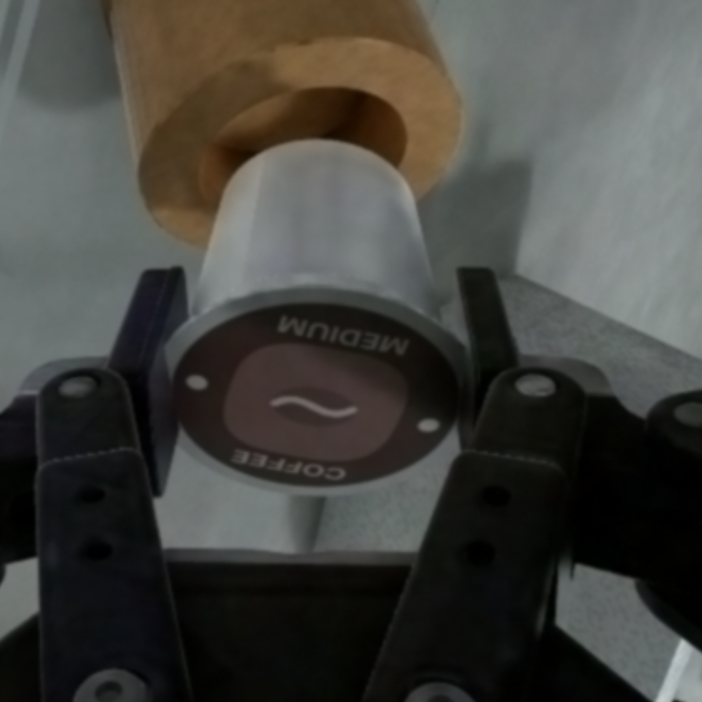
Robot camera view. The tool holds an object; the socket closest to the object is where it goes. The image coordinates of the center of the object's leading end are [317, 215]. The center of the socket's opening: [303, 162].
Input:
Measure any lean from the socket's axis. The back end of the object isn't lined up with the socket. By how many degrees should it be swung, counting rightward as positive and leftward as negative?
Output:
+11°

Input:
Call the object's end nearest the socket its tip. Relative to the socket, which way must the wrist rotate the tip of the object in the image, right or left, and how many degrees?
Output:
Left, 11 degrees

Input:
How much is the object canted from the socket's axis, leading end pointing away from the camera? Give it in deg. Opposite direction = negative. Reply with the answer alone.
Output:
15

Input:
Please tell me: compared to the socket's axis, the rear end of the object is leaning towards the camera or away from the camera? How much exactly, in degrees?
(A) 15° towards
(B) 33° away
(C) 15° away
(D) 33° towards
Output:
A

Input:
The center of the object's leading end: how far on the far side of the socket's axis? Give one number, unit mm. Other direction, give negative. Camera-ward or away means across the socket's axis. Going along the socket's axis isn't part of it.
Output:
-0.3

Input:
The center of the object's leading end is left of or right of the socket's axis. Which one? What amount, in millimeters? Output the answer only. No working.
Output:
Left, 0.4 mm
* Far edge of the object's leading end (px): [332, 283]
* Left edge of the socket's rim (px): [201, 192]
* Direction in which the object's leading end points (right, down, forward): [0.05, -0.65, 0.75]
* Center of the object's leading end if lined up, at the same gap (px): [319, 215]
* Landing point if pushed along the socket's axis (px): [301, 161]
